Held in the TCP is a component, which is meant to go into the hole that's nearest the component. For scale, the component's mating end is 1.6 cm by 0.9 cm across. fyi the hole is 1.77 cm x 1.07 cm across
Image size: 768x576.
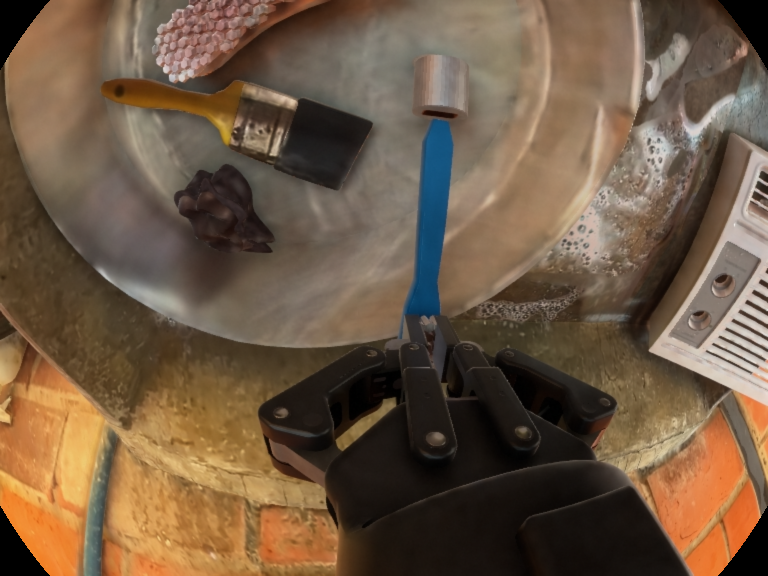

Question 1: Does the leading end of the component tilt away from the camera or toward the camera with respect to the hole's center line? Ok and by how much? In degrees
1° toward
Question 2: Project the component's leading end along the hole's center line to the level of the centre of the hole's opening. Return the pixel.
(439, 112)
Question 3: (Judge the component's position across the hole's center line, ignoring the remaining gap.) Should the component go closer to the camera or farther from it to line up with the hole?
Farther
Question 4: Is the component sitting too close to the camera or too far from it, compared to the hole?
Too close
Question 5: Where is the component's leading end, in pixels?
(439, 120)
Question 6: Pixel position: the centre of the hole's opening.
(439, 114)
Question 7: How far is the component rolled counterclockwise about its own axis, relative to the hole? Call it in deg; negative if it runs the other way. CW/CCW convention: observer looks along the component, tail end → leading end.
-8
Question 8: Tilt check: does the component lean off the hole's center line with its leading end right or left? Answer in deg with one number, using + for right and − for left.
0
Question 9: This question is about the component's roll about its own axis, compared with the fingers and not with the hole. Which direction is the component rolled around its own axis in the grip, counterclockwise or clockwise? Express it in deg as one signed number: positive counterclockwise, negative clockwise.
-8
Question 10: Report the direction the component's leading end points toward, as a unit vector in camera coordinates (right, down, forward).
[0.06, -0.95, -0.32]
